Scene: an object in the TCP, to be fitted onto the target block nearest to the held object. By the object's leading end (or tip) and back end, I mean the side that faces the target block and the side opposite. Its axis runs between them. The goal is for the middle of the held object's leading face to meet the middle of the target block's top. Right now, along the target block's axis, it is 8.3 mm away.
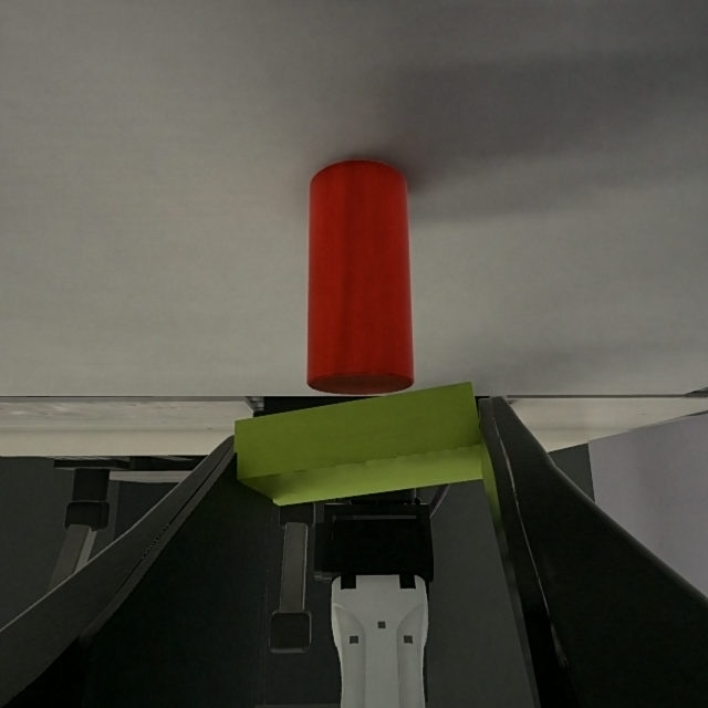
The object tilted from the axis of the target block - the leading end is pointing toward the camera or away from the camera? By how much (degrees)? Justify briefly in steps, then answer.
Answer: If it were straight, the object would be seen about 82° from end-on
It's seen about 69° from end-on
Its back end leans 82 - 69 = 13° toward the camera, so its leading end points away from the camera
Final answer: away, 13 degrees
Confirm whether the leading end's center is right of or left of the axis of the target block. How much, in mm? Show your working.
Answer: Leading end at (362, 421), target block at (360, 385)
Gap along the axis ≈ 8.3 mm
Pushed straight on, it lands at (362, 385)
Its miss has a component of 1.7 px right
Scale that way ≈ 4.39 px/mm
Offset = 1.7 / 4.39 = 0.4 mm
Final answer: right, 0.4 mm
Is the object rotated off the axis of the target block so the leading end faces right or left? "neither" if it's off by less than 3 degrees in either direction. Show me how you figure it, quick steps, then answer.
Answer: Leading end at (362, 421)
10 mm back along its center line: (366, 465)
If it were straight, that would be at (363, 467)
The difference has a component of 3.0 px right
At about 4.6 px/mm, that's 3.0 / 4.6 = 0.7 mm
Its back end leans asin(0.7 / 10) = 4° that way, so its leading end points left
Final answer: left
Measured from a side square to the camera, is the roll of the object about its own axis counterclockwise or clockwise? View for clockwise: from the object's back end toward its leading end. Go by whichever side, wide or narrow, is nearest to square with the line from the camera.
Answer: counterclockwise
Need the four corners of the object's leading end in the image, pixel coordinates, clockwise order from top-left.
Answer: (234, 419), (471, 380), (479, 423), (278, 453)
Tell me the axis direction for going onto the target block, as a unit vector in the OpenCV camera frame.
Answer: [-0.01, -0.97, 0.25]
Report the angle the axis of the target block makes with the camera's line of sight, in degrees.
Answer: 79 degrees
